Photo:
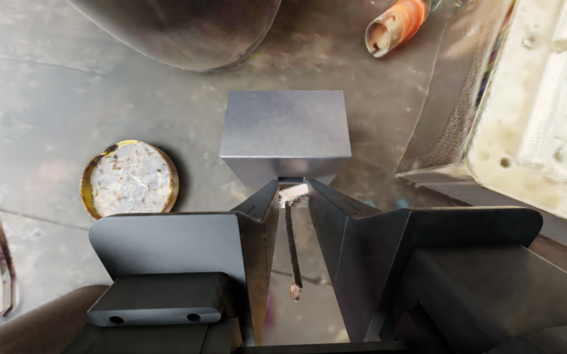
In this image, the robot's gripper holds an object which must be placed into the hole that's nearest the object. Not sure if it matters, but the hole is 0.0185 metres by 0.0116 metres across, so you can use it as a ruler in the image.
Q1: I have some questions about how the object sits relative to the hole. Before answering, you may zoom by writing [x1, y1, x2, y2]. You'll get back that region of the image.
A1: [200, 120, 380, 300]
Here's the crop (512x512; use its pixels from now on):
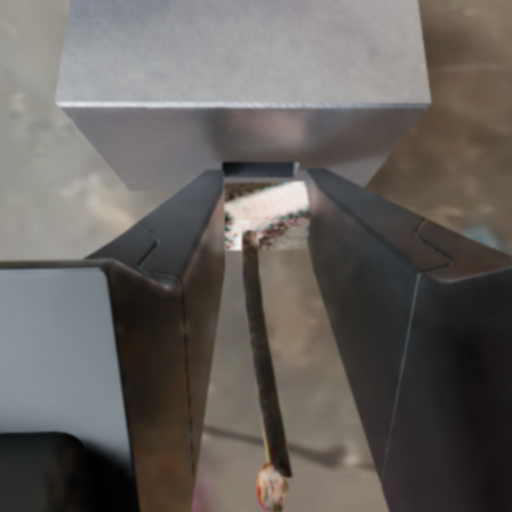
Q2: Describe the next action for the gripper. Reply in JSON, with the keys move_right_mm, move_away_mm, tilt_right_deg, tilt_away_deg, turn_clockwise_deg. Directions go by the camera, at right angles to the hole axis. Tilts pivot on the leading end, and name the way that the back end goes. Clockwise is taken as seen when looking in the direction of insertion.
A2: {"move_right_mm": -1.5, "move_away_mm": 6.4, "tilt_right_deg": -1, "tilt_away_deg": 26, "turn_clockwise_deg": 2}
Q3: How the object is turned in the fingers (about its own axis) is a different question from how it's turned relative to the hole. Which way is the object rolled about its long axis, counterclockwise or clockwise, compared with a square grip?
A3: counterclockwise
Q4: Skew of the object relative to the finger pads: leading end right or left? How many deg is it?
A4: right, 3°
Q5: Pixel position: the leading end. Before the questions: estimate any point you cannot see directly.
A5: [265, 198]
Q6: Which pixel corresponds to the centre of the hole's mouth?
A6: [258, 170]
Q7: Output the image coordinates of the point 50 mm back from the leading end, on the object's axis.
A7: [271, 449]
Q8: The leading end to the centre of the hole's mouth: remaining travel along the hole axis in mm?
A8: 8.7 mm
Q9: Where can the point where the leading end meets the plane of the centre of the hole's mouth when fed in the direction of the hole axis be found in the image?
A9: [265, 161]
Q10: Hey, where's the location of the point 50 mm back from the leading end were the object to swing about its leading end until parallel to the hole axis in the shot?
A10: [266, 454]
